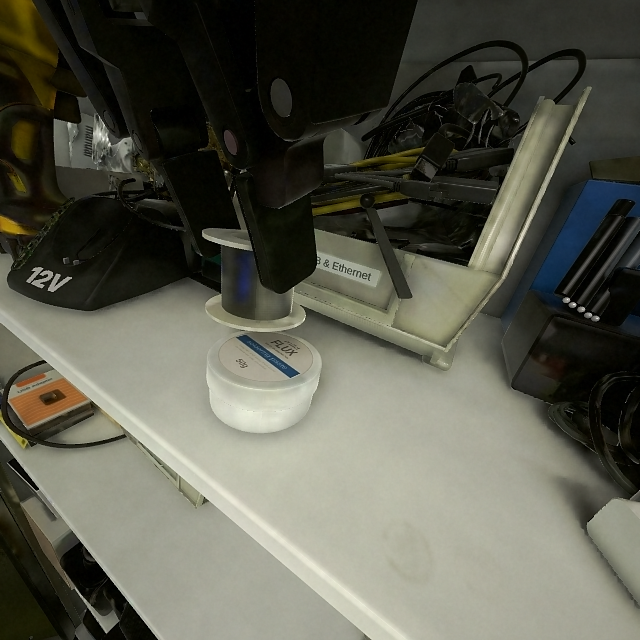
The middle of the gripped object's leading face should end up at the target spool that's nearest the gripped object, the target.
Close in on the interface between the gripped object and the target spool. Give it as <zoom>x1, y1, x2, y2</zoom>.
<zoom>80, 190, 380, 490</zoom>
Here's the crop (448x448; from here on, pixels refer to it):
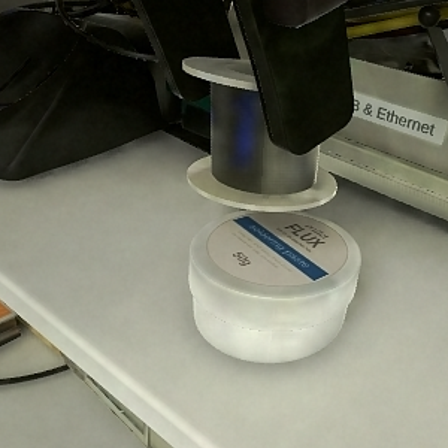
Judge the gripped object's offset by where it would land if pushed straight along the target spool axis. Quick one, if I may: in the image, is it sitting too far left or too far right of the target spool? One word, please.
left
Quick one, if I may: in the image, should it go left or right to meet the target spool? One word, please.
right
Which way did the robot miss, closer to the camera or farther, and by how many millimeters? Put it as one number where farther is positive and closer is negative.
-7.2 mm
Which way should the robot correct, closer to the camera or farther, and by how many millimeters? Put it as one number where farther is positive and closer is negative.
+7.2 mm
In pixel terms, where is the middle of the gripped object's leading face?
(265, 179)
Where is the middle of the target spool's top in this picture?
(280, 243)
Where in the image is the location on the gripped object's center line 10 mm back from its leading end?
(267, 149)
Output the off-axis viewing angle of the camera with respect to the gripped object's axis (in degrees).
67 deg
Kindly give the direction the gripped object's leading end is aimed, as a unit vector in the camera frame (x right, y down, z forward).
[-0.17, 0.90, 0.40]
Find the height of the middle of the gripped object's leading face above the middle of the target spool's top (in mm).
27.8 mm
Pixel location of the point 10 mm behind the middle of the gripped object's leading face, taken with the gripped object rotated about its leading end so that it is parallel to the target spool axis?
(267, 149)
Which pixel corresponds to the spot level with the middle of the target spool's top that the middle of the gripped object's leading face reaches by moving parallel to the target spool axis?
(258, 254)
